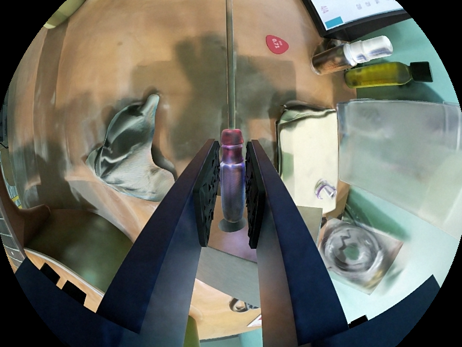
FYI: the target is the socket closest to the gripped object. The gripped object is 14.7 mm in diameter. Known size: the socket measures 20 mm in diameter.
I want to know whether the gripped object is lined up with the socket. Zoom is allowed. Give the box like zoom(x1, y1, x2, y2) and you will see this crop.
zoom(130, 130, 280, 280)
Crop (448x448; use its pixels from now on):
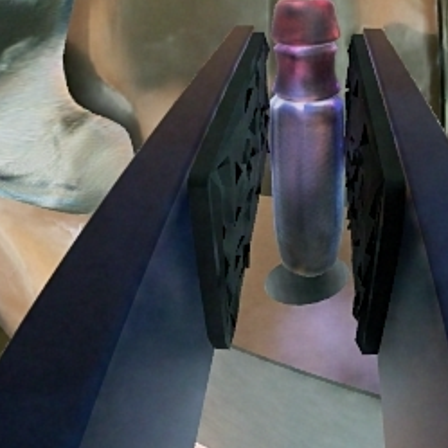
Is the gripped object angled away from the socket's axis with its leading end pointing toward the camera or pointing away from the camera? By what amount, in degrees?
away, 3°
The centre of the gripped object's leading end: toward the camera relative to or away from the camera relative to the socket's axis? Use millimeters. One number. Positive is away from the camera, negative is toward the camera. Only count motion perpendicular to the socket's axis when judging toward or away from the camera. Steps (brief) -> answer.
Leading end at [309, 262], socket at [306, 278]
Gap along the axis ≈ 5.9 mm
Pushed straight in, it lands at [313, 283]
Its miss has a component of 6.7 px toward the camera
Scale that way ≈ 2.47 px/mm
Offset = 6.7 / 2.47 = 2.7 mm
So: -2.7
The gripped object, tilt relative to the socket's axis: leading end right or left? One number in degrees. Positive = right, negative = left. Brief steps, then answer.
Leading end at [309, 262]
50 mm back along its center line: [305, 35]
If it were straight, that would be at [265, 37]
The difference has a component of 38.5 px right
At about 5.39 px/mm, that's 38.5 / 5.39 = 7.1 mm
Its rear end leans asin(7.1 / 50) = 8° that way, so its leading end points left
So: -8
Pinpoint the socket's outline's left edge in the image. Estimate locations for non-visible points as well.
[263, 286]
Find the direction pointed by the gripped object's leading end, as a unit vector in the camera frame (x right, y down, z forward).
[0.02, 0.94, 0.35]
